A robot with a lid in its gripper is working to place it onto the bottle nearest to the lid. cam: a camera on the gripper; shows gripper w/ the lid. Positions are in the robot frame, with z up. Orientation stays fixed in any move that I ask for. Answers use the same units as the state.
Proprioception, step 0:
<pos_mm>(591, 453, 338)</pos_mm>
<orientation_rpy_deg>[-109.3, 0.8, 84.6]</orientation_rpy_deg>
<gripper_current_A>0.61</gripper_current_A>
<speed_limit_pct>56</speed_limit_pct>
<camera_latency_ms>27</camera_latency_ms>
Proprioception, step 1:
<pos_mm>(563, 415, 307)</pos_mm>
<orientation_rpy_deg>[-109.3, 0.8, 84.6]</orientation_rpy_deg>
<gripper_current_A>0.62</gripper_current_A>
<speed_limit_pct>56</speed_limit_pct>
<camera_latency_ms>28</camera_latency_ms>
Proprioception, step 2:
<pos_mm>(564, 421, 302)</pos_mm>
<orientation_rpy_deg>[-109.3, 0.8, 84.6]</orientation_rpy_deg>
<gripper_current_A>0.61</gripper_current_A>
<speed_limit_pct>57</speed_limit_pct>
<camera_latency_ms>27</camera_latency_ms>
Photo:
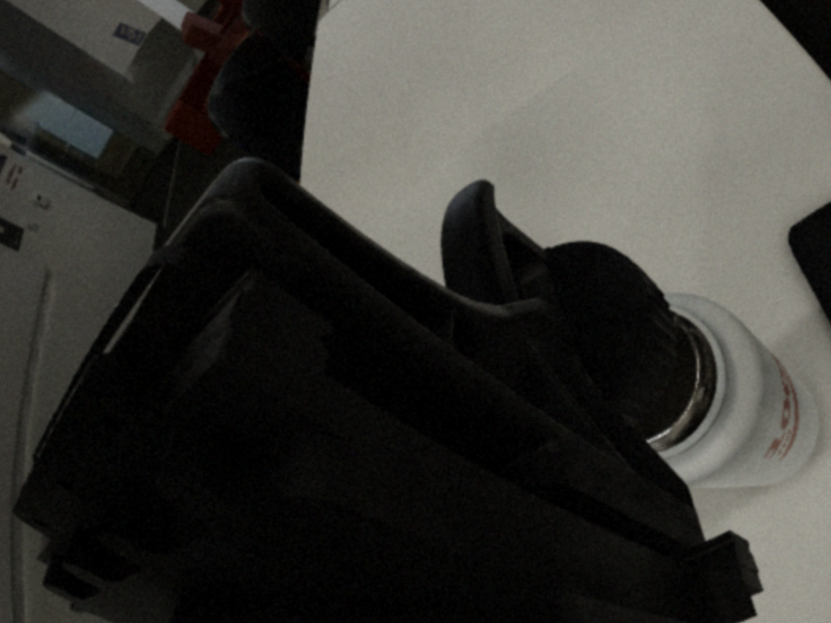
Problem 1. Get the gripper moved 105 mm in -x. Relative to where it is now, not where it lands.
(-105, 0, 0)
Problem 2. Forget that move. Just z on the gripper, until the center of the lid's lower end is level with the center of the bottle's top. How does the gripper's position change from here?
(0, 0, -29)
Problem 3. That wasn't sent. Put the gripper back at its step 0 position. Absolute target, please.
(591, 453, 338)
